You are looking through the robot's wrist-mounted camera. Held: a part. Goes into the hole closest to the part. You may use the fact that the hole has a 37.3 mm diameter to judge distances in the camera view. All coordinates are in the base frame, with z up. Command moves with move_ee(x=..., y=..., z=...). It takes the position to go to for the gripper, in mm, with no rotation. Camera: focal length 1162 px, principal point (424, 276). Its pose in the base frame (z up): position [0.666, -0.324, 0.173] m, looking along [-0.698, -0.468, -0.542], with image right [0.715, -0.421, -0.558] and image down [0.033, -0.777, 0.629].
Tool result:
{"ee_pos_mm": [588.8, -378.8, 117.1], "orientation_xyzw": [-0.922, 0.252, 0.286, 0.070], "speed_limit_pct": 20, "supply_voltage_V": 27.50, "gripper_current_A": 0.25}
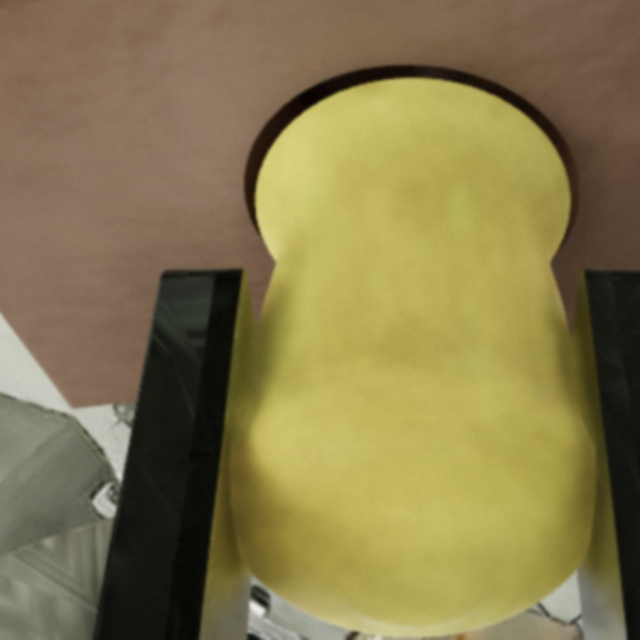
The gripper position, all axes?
[588.8, -378.8, 117.1]
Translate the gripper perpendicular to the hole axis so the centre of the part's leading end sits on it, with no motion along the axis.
move_ee(x=588.3, y=-379.3, z=117.2)
